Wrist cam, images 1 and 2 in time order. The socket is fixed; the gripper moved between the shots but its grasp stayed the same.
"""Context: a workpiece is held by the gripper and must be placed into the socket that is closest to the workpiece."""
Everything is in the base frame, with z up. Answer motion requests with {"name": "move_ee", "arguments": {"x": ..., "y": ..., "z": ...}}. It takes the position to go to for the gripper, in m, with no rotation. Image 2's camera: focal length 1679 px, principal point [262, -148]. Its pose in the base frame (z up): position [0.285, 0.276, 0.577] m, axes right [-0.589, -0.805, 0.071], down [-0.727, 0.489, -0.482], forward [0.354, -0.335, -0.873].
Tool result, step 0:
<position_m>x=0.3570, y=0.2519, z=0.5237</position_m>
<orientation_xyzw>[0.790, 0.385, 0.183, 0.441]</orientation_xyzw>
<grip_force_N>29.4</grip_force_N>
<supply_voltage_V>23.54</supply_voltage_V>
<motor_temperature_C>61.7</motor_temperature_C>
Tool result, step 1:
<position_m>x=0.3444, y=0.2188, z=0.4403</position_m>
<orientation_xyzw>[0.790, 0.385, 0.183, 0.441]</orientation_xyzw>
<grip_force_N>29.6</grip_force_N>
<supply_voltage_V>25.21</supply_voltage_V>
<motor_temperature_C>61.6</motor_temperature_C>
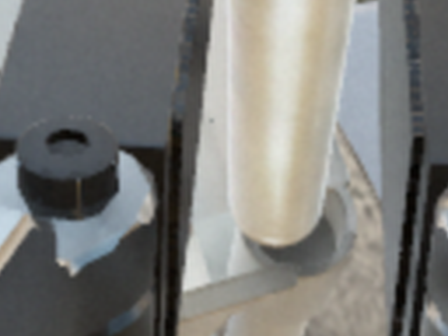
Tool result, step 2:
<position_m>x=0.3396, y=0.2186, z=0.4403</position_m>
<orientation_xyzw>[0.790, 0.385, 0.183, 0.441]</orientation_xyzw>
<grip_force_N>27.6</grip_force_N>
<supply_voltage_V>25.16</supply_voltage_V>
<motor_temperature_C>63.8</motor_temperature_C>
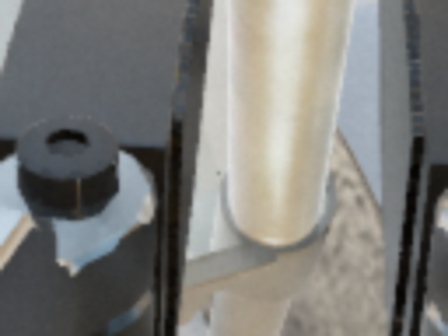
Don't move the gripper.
{"name": "move_ee", "arguments": {"x": 0.3396, "y": 0.2186, "z": 0.4403}}

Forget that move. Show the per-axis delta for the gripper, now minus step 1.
x=-0.0048, y=-0.0002, z=0.0000
